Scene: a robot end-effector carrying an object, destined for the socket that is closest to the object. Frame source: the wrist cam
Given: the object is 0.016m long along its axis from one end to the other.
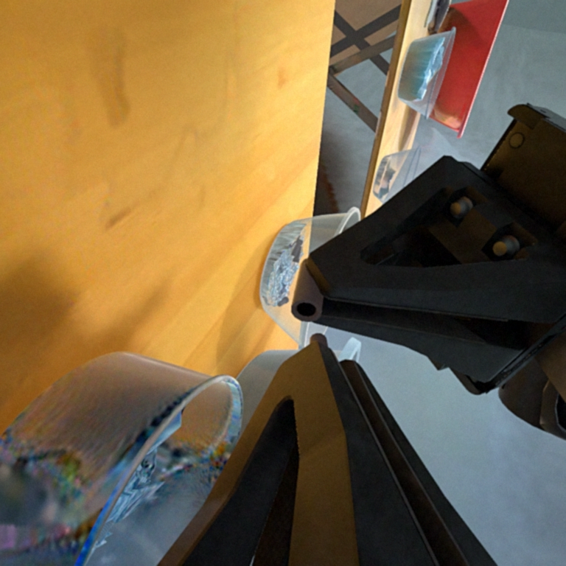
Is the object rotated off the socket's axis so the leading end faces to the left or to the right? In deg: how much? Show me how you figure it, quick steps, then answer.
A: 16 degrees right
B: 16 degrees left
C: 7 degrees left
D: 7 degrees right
Leading end at (318, 339)
10 mm back along its center line: (320, 364)
If it were straight, that would be at (313, 369)
The difference has a component of 5.2 px to the right
At about 4.13 px/mm, that's 5.2 / 4.13 = 1.3 mm
Its back end leans asin(1.3 / 10) = 7° that way, so its leading end points to the left
Final answer: C

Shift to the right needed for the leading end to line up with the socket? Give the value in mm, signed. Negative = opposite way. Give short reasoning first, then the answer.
Leading end at (318, 339), socket at (306, 311)
Gap along the axis ≈ 7.2 mm
Pushed straight in, it lands at (320, 321)
Its miss has a component of 16.2 px to the right
Scale that way ≈ 3.63 px/mm
Offset = 16.2 / 3.63 = 4.5 mm
Final answer: -4.5

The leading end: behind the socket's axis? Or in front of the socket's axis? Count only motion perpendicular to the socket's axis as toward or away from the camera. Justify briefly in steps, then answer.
Leading end at (318, 339), socket at (306, 311)
Gap along the axis ≈ 7.2 mm
Pushed straight in, it lands at (320, 321)
Its miss has a component of 7.4 px away from the viewer
Scale that way ≈ 2.63 px/mm
Offset = 7.4 / 2.63 = 2.8 mm
Final answer: behind
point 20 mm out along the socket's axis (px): (295, 367)
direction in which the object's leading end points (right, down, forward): [0.03, -0.47, 0.88]
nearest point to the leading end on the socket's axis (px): (302, 329)
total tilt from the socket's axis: 14 degrees
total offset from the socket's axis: 5.3 mm
